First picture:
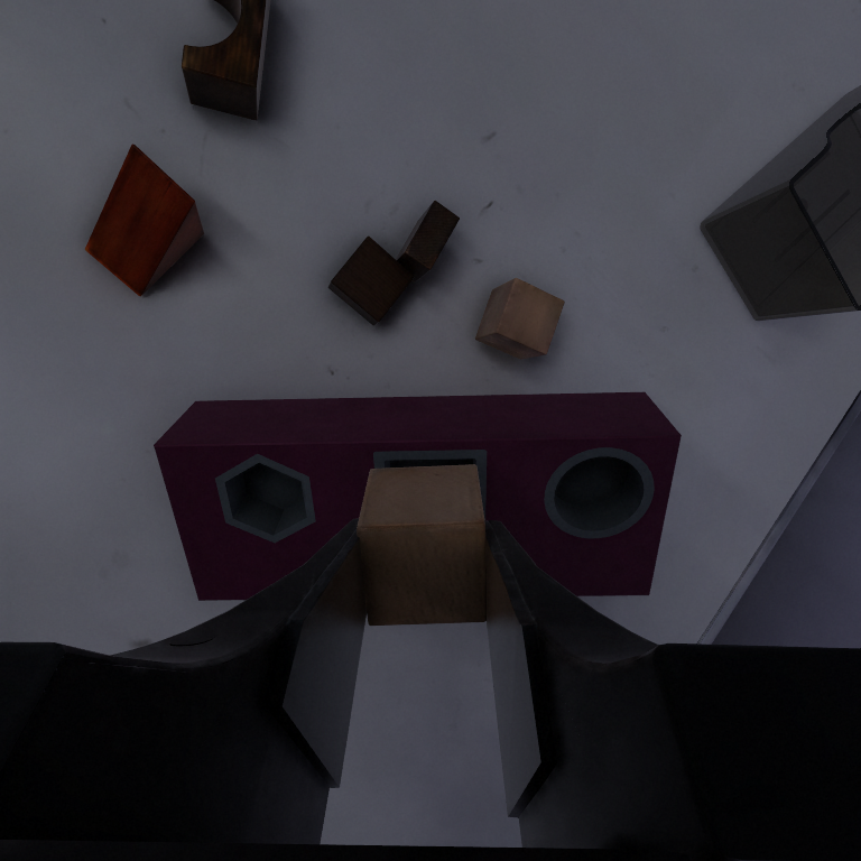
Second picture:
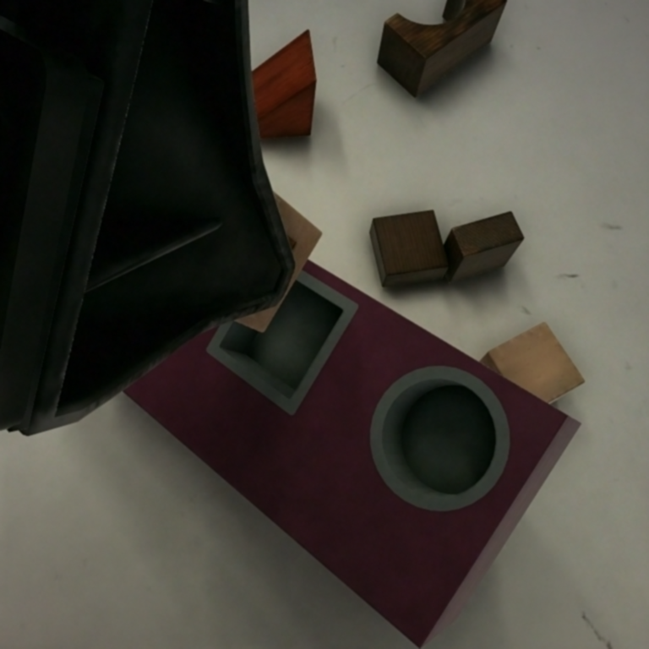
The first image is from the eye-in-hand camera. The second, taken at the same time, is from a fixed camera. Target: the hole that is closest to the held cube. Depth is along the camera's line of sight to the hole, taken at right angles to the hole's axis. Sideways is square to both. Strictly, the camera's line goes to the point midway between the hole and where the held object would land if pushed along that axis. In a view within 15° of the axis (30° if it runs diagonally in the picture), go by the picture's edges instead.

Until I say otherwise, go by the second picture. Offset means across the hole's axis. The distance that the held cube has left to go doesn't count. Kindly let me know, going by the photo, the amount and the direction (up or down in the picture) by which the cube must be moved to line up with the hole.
Down, 15.3 mm
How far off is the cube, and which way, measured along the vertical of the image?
15.3 mm toward the top
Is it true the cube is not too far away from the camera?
Yes
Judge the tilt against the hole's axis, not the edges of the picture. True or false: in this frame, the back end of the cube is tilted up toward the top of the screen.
True
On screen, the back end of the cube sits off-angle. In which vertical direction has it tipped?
Up
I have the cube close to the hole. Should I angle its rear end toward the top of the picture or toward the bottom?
Bottom
